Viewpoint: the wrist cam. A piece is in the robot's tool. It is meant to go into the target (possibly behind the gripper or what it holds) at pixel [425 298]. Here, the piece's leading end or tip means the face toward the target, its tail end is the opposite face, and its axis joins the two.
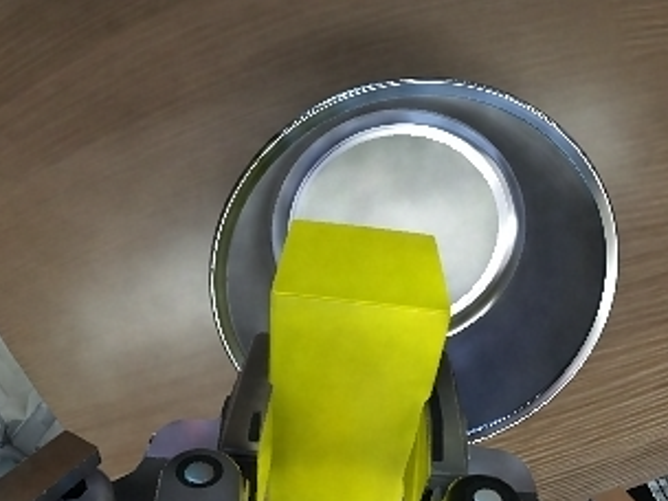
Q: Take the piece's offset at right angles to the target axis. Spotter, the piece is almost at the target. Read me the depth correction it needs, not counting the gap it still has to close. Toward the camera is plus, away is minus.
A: -7.4 mm

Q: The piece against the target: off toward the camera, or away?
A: toward the camera

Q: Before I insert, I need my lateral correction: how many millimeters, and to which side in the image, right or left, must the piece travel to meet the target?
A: 21.2 mm, right

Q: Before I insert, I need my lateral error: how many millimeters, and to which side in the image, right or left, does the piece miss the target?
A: 21.2 mm, left

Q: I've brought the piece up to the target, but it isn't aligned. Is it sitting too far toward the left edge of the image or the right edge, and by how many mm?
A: The left edge, 21.2 mm

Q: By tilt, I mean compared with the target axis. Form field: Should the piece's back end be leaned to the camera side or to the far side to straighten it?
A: The back end should be leaned 2.1° to the camera side.

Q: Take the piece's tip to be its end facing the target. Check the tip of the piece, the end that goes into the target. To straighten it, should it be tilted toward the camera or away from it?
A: Away from it

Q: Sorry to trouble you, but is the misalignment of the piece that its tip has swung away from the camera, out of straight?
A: No

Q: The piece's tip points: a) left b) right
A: b

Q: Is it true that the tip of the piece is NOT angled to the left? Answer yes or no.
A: yes
